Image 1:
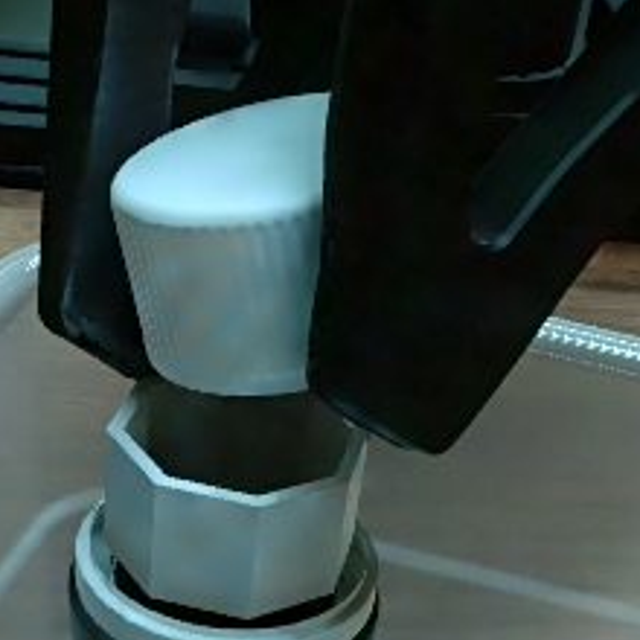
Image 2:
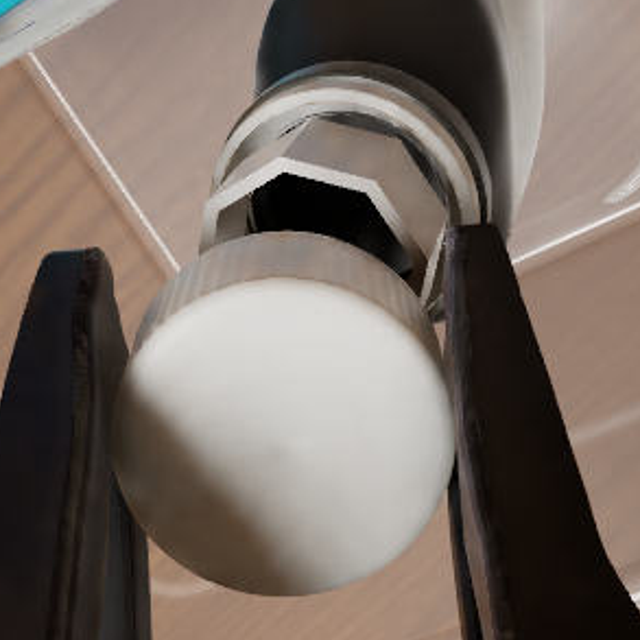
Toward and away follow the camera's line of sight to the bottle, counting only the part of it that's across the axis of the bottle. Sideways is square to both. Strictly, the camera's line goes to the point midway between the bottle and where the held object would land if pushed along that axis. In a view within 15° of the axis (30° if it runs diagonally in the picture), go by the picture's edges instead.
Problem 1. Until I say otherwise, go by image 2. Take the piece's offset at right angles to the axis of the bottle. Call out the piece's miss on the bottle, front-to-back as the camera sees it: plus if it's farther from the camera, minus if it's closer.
+6.2 mm
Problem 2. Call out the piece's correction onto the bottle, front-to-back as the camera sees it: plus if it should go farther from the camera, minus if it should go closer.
-6.2 mm
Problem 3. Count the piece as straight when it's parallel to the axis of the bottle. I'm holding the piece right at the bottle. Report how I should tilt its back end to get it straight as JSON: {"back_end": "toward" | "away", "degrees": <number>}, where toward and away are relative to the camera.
{"back_end": "away", "degrees": 15}
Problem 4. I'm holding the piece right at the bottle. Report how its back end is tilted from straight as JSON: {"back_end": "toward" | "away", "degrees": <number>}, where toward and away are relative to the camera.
{"back_end": "toward", "degrees": 15}
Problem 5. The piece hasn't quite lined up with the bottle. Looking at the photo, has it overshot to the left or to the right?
It has overshot to the right.
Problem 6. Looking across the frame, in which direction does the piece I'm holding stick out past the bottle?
To the right.
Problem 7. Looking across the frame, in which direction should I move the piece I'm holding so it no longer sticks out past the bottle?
To the left.
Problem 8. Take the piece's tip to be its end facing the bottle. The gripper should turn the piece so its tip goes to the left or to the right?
So the tip goes to the right.
